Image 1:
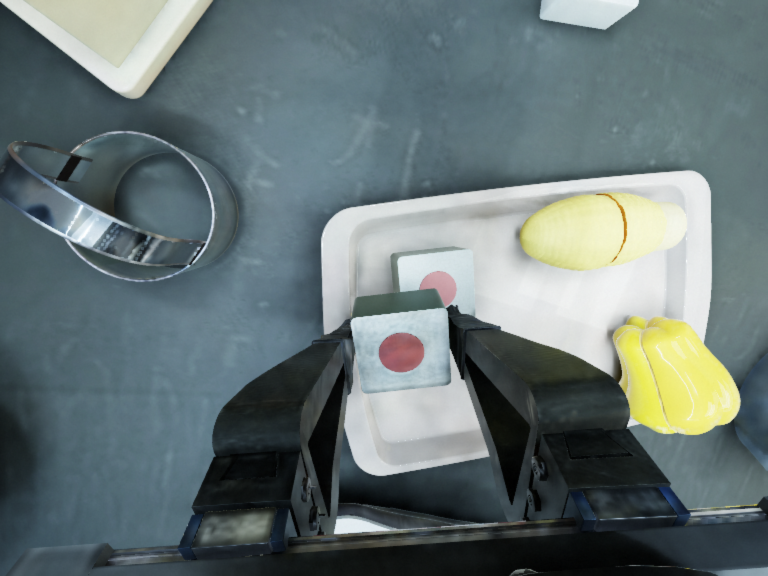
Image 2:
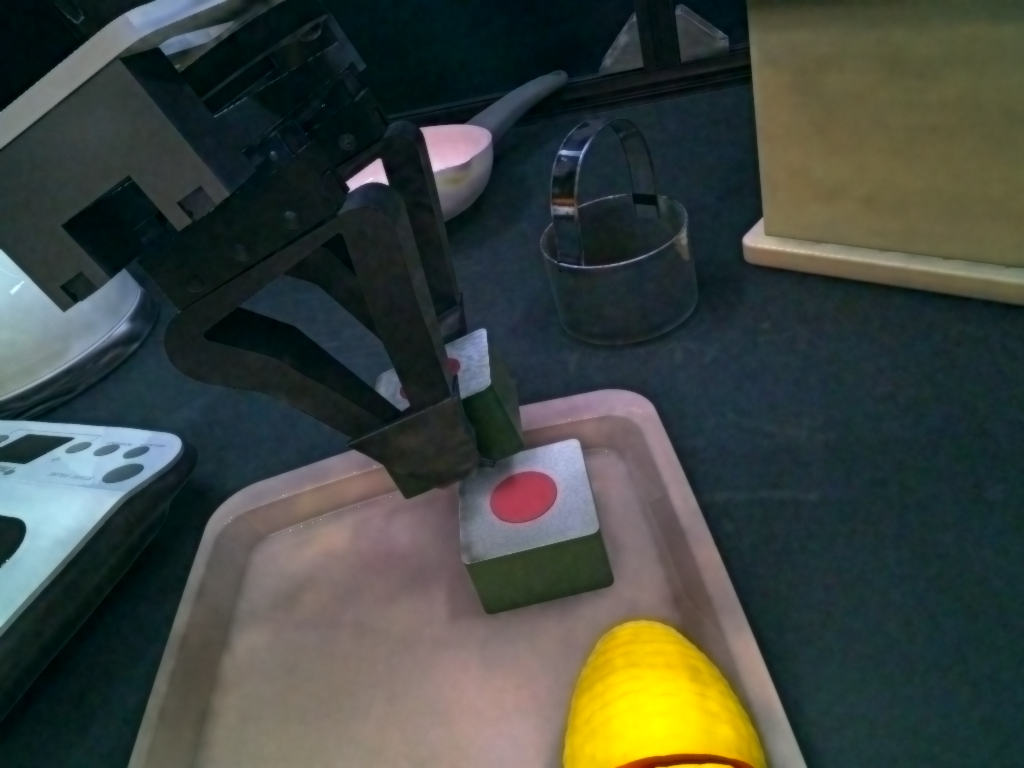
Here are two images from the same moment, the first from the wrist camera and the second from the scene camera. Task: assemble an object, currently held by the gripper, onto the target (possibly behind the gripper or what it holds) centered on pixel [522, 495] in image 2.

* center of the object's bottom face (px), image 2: (464, 440)
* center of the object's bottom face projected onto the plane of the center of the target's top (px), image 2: (470, 455)
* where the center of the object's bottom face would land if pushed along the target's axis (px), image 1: (397, 323)
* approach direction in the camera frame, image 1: [-0.14, -0.19, 0.97]
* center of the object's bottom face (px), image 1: (399, 327)

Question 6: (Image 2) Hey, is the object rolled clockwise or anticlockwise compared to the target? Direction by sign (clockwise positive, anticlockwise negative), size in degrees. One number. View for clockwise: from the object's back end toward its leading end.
-2
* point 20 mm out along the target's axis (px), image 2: (503, 440)

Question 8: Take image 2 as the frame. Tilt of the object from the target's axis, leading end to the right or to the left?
right
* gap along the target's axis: 6.0 mm

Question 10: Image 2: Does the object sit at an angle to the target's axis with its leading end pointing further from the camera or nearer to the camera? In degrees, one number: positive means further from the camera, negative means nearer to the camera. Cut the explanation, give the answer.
-9

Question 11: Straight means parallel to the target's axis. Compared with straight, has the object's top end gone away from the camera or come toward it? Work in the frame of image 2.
Away

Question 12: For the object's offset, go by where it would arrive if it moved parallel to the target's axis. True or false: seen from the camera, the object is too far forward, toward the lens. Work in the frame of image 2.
False

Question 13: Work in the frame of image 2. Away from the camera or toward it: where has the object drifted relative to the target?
Away from it
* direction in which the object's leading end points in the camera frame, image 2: [0.42, 0.79, 0.44]

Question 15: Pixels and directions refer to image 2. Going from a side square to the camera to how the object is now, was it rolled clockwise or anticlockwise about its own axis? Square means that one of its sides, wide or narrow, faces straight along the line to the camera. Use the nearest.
clockwise
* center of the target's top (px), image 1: (438, 290)
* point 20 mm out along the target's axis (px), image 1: (452, 299)
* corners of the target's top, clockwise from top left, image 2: (456, 465), (578, 434), (600, 530), (459, 564)
